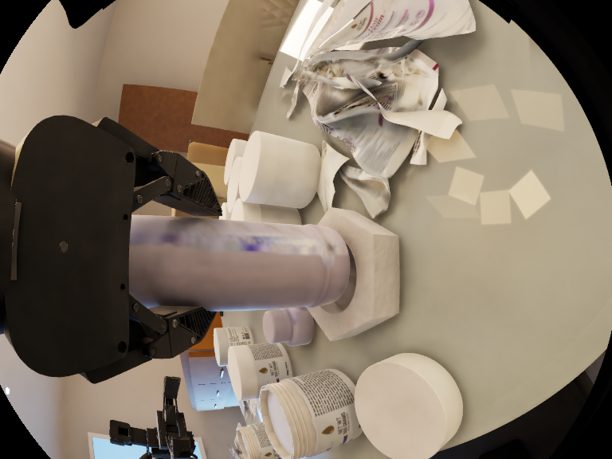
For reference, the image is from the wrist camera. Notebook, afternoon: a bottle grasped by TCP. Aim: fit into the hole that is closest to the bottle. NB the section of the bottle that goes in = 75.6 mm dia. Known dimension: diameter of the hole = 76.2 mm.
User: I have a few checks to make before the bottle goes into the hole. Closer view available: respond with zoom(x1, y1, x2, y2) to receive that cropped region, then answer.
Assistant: zoom(0, 89, 370, 459)
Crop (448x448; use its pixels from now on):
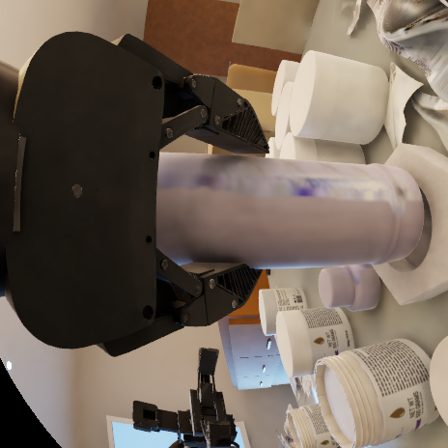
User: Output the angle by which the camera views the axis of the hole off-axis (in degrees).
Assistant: 55 degrees
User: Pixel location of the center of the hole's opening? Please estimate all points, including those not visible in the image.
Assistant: x=400, y=225
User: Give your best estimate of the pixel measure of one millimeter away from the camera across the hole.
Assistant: 0.7
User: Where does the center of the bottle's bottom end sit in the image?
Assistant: x=397, y=213
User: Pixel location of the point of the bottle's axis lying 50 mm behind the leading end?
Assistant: x=339, y=214
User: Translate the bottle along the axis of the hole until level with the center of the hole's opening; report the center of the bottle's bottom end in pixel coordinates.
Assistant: x=401, y=213
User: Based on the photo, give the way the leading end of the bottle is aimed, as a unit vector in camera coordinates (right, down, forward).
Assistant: [0.87, 0.07, 0.49]
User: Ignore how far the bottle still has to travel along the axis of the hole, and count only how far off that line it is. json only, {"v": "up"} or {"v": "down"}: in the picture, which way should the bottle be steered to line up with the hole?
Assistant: {"v": "down"}
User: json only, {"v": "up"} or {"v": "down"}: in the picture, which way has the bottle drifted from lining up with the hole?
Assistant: {"v": "up"}
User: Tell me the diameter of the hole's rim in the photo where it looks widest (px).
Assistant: 94 px
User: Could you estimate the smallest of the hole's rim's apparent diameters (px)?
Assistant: 56 px
